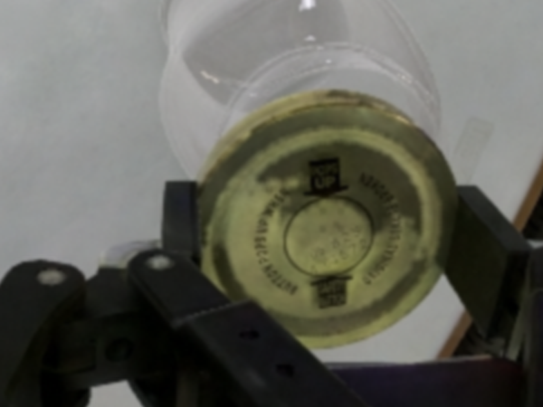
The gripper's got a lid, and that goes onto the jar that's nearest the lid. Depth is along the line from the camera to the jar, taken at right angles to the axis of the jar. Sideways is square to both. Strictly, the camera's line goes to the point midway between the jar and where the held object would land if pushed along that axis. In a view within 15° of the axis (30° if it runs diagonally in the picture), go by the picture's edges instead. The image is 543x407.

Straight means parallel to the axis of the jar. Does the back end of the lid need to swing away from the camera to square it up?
Yes
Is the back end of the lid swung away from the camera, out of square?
No
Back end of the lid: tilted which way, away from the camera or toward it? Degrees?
Toward the camera, 4°
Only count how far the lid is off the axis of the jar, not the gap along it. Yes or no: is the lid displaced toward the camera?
No
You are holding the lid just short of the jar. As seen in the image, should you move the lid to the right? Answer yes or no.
Yes
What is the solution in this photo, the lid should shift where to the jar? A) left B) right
B
